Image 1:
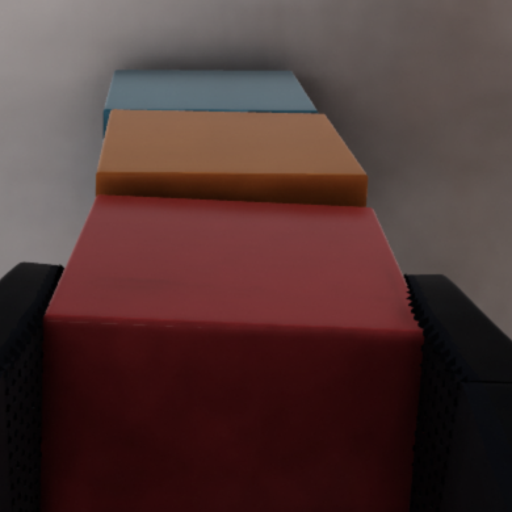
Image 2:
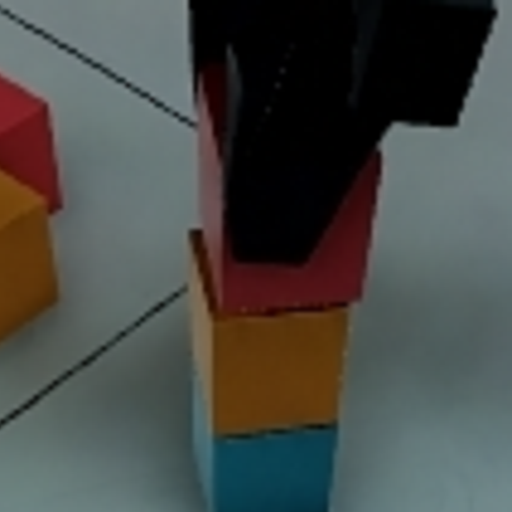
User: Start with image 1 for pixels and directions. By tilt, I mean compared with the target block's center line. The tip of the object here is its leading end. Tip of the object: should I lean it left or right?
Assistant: Left.
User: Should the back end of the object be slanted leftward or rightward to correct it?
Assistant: It should be slanted rightward.
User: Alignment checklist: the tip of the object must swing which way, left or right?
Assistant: left
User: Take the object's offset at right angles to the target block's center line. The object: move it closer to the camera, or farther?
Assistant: Closer
